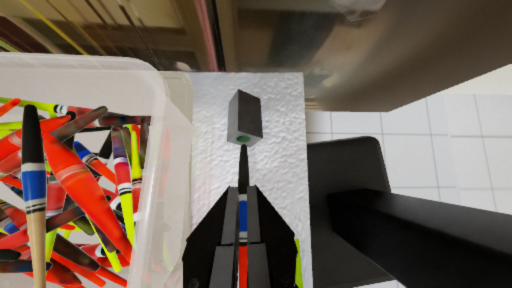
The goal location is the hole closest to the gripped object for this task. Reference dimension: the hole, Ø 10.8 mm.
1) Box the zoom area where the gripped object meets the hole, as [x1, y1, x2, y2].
[190, 120, 290, 220]
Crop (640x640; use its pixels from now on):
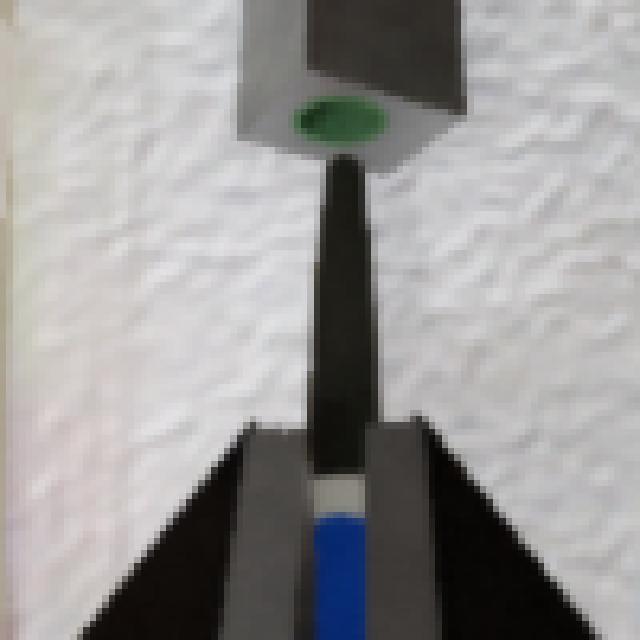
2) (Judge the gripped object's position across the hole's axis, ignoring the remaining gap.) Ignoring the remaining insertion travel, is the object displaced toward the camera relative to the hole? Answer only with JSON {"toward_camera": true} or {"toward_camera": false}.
{"toward_camera": false}
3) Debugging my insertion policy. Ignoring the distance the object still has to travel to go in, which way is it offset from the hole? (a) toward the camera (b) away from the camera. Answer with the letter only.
b
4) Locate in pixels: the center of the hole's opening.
(340, 121)
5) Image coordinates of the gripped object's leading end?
(344, 160)
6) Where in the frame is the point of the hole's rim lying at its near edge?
(340, 100)
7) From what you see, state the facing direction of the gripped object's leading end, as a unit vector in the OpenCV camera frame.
[-0.04, -0.88, 0.47]
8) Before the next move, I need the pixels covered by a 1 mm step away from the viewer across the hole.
3.7
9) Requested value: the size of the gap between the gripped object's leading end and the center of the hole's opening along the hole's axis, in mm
4.3
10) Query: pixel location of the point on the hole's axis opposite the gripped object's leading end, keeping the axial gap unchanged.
(340, 149)
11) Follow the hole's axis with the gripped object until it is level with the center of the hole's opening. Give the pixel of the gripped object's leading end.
(344, 132)
